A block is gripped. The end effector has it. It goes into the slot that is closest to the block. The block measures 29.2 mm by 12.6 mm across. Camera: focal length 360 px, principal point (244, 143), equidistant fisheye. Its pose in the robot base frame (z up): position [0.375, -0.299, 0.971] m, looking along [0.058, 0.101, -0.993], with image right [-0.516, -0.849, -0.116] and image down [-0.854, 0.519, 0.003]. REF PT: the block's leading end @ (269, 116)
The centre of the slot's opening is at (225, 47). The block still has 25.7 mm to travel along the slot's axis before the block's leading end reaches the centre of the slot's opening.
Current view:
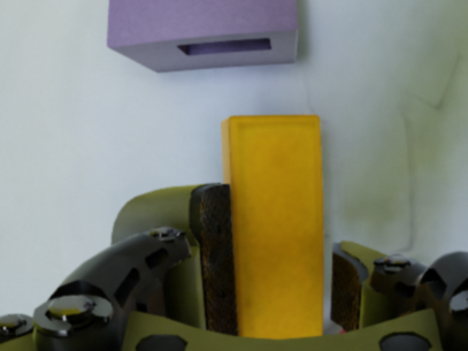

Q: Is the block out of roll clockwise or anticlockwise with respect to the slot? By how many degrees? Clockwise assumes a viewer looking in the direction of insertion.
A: 23° clockwise
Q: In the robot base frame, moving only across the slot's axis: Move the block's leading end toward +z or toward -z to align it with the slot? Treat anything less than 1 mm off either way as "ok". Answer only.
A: -z
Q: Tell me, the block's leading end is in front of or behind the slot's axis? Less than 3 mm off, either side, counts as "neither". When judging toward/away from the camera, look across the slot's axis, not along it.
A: In front
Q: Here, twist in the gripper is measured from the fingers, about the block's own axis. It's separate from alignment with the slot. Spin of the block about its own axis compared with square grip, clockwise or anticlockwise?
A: Clockwise
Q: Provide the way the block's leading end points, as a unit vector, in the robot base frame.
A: [0.88, -0.48, -0.01]
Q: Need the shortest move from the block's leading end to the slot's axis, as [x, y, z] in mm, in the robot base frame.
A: [7.2, 12.9, -9.1]
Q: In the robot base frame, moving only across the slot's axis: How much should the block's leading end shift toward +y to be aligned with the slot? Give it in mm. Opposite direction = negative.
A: 12.9
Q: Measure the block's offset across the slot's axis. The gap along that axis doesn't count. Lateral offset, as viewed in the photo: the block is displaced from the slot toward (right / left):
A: Right
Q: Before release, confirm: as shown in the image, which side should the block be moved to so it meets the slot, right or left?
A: Left
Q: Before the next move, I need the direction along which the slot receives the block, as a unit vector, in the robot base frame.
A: [0.87, -0.49, 0.00]
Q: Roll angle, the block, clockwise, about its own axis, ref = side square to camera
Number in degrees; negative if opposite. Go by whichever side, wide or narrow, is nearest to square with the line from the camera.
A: 20
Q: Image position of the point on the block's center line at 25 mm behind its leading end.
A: (273, 196)
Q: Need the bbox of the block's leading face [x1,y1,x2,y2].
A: [219, 113, 320, 119]
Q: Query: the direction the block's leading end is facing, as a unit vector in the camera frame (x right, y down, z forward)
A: [-0.04, -1.00, 0.01]
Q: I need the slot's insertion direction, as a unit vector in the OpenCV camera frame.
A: [-0.04, -1.00, 0.00]
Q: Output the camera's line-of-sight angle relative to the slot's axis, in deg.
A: 74
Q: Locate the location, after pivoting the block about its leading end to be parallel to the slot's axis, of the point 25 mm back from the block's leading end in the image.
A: (272, 196)
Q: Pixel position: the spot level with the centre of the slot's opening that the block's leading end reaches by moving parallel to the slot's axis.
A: (266, 36)
